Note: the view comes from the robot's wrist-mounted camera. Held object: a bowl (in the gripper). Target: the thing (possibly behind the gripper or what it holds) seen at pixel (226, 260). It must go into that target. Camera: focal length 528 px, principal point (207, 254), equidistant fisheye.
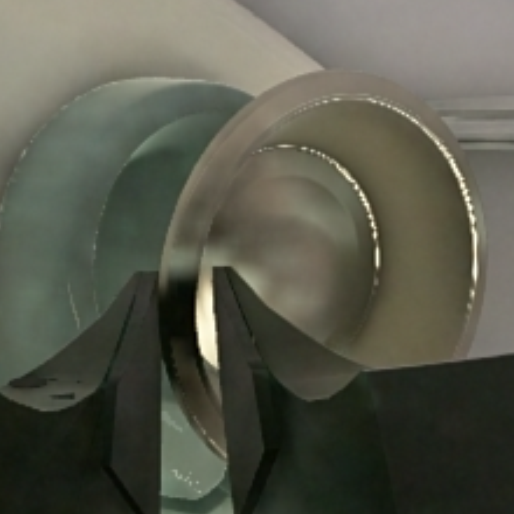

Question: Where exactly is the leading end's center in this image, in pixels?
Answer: (287, 270)
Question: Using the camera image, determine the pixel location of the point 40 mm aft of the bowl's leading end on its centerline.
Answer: (359, 287)
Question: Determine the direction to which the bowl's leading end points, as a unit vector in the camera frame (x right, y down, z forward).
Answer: [-0.43, -0.11, 0.90]
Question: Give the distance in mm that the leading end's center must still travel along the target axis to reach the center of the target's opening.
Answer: 33 mm
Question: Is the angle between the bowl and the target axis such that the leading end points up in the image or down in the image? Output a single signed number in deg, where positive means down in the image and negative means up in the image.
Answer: -2
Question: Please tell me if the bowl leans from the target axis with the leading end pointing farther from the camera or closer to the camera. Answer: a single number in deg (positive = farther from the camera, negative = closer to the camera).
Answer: 15
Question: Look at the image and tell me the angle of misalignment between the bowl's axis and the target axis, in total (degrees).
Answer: 15°
